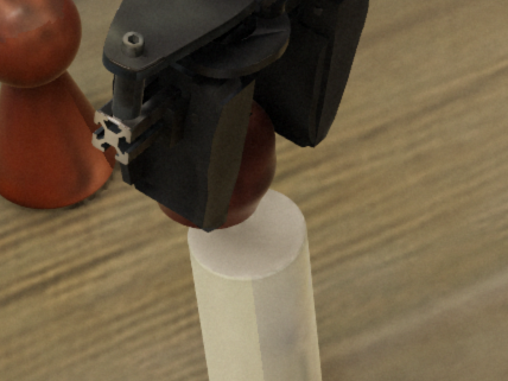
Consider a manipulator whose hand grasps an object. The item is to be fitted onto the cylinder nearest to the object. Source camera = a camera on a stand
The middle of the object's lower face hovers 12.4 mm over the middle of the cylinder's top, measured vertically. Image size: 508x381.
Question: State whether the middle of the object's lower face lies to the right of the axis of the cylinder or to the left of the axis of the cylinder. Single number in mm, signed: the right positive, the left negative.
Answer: -8
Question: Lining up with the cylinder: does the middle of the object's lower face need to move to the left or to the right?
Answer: right
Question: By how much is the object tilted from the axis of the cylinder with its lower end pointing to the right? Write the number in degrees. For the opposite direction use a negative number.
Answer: -8
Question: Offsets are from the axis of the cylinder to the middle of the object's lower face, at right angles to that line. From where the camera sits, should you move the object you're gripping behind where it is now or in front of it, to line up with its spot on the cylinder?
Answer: In front
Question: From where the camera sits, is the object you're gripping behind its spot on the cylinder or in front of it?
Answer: Behind
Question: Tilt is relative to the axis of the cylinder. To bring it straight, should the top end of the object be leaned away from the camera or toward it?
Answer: Lean it 9 degrees toward the camera.
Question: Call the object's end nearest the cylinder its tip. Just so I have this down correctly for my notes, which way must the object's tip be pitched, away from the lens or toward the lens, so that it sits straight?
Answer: Away
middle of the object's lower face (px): (207, 195)
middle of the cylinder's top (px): (246, 230)
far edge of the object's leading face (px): (202, 161)
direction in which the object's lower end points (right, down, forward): [-0.04, 0.77, 0.64]
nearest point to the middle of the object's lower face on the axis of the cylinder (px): (242, 198)
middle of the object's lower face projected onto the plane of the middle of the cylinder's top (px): (212, 227)
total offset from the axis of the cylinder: 9 mm
